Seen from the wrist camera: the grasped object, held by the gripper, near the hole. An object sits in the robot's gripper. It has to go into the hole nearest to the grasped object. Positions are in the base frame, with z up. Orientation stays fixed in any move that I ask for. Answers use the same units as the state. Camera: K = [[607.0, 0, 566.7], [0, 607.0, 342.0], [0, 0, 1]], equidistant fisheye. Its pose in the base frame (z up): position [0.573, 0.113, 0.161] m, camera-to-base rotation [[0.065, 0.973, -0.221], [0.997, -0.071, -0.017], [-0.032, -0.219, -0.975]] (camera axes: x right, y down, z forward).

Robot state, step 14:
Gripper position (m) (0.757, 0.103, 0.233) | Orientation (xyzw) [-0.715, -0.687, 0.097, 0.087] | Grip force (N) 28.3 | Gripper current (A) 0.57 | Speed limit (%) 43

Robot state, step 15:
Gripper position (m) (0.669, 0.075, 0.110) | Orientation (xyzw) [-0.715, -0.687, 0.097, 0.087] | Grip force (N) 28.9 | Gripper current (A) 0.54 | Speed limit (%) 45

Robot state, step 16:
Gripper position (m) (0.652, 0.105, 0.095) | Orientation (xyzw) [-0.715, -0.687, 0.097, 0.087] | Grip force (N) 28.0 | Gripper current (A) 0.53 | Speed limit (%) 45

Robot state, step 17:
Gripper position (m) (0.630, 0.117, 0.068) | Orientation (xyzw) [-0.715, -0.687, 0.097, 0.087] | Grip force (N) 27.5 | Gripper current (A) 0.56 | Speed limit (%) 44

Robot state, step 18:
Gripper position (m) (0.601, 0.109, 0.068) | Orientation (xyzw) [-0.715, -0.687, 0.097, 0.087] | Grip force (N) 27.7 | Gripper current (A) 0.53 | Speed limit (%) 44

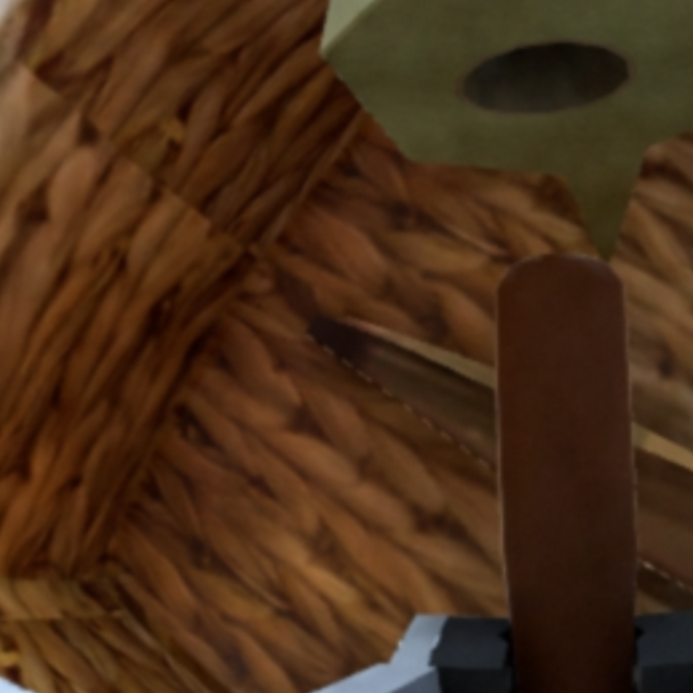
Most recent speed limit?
44%

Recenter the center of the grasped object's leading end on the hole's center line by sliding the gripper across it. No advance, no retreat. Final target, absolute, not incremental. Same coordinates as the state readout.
(0.601, 0.109, 0.072)

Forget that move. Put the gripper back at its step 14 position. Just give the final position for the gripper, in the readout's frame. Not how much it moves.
(0.757, 0.103, 0.233)
